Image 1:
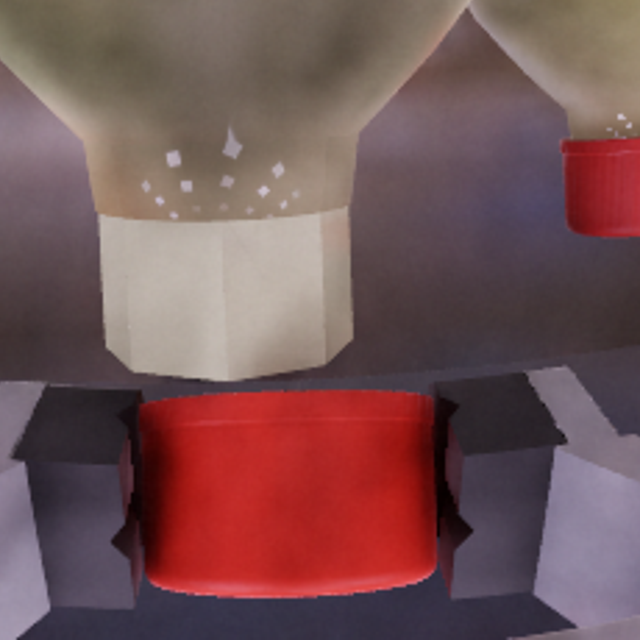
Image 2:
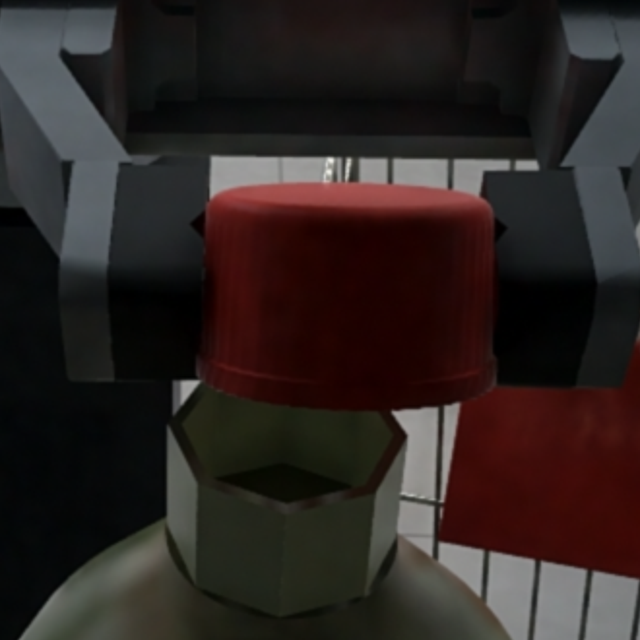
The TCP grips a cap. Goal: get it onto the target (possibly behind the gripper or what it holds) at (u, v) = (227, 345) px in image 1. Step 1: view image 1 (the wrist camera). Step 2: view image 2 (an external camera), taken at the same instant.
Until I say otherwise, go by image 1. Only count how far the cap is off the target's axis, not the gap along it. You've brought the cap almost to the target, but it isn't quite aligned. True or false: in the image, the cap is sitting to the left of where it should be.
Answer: False

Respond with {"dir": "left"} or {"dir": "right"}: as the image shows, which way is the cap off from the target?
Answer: {"dir": "right"}

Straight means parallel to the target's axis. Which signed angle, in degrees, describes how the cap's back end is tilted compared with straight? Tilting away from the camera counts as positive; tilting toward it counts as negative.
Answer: -26°

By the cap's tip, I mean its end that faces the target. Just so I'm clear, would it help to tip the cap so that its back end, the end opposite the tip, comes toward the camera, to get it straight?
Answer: No

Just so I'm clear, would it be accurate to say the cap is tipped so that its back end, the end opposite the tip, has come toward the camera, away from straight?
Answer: Yes
